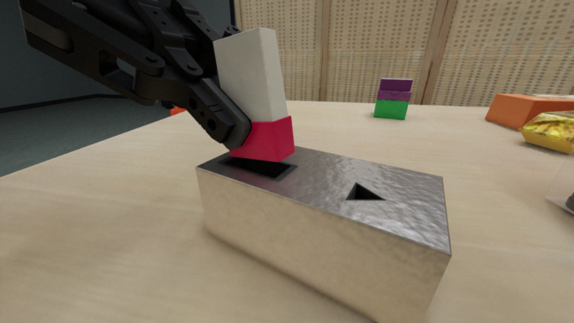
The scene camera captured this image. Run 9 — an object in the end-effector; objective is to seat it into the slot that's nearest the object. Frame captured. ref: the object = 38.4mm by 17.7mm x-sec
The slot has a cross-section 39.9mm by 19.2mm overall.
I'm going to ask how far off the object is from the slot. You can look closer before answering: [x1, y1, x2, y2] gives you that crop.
[130, 0, 390, 260]
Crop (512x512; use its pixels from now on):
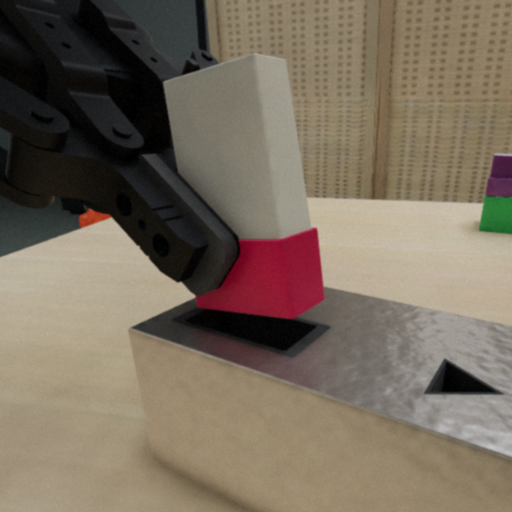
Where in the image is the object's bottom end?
(259, 303)
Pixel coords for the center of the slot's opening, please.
(250, 323)
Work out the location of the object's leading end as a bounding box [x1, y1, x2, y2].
[196, 291, 326, 319]
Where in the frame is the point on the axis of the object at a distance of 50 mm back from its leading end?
(231, 132)
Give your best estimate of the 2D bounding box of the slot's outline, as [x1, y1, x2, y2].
[183, 301, 317, 351]
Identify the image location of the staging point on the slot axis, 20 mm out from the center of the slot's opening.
(246, 264)
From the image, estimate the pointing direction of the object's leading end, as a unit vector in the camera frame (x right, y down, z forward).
[0.11, 0.93, 0.34]
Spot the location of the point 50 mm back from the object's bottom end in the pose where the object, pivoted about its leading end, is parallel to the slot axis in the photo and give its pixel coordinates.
(251, 130)
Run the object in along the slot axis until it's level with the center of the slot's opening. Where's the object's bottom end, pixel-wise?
(260, 326)
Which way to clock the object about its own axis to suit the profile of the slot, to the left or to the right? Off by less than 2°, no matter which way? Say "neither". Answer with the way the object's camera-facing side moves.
right
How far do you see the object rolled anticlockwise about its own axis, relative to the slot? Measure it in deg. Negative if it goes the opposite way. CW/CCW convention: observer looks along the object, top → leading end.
-3
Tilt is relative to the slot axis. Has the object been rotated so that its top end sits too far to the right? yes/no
no
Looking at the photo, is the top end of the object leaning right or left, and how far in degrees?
Left, 6°
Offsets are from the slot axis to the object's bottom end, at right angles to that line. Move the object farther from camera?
Yes
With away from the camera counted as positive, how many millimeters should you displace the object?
2.4 mm
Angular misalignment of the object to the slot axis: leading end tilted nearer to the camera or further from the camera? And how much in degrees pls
nearer, 6°
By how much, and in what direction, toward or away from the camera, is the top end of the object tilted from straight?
6° away from the camera
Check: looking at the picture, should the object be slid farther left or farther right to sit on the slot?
Farther left
